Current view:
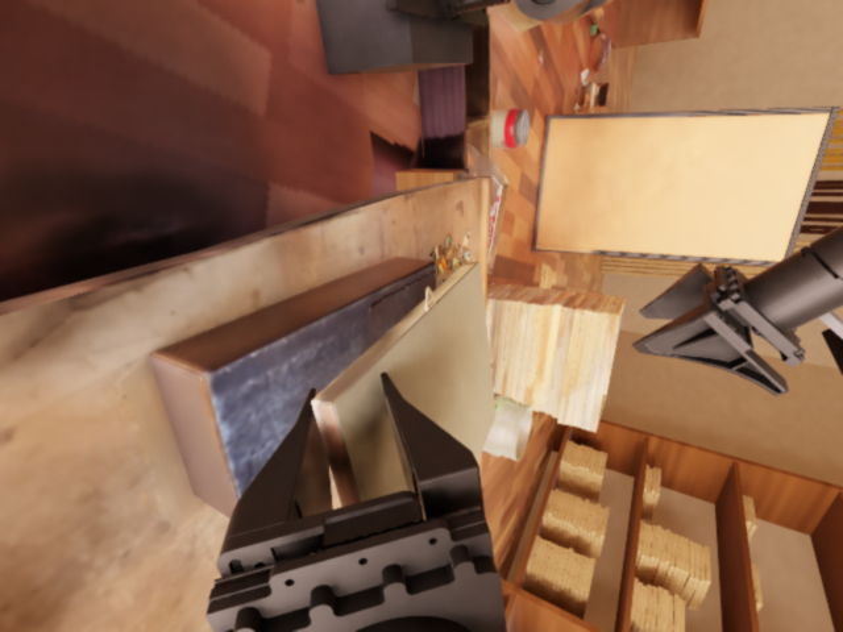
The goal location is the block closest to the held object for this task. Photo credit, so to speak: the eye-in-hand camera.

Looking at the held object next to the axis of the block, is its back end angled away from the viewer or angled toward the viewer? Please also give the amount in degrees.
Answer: 0.3° away
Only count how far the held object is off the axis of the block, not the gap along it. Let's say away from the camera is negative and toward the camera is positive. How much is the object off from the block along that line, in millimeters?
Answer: -25.0 mm
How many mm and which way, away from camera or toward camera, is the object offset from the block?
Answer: 25.0 mm away from the camera.
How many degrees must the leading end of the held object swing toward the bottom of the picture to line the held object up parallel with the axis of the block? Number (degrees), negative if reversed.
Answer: -10.2
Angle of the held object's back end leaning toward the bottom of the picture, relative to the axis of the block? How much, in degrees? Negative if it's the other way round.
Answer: -10.2
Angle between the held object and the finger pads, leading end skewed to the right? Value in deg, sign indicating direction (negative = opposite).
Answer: -55.2
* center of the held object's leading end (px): (432,410)
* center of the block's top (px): (363,361)
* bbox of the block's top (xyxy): [199, 258, 437, 531]
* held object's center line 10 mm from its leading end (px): (445,411)
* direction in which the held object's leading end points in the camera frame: [-0.91, -0.01, 0.43]
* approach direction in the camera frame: [-0.86, -0.18, 0.47]
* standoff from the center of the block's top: 54.0 mm
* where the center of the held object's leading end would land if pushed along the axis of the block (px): (372,390)
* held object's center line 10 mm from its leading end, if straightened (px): (444,414)
